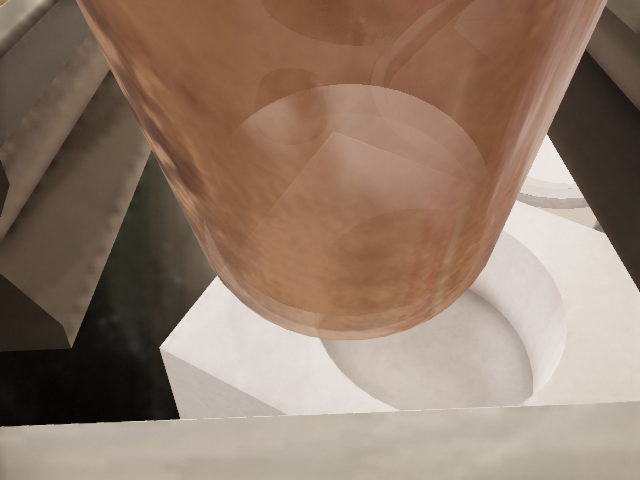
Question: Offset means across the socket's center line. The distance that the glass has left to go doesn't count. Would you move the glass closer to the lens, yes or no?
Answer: No
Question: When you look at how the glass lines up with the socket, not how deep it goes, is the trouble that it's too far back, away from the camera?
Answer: No
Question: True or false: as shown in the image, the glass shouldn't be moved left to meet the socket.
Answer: True
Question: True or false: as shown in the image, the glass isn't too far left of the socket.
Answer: False
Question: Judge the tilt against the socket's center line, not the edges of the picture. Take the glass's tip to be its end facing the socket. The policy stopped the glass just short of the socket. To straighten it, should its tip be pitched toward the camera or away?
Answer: Its tip should be pitched toward the camera.
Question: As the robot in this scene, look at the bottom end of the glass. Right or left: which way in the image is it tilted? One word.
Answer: right
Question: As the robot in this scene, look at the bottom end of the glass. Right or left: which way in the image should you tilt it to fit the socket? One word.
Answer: left
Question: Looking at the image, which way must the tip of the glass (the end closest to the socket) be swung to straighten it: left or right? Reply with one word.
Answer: left
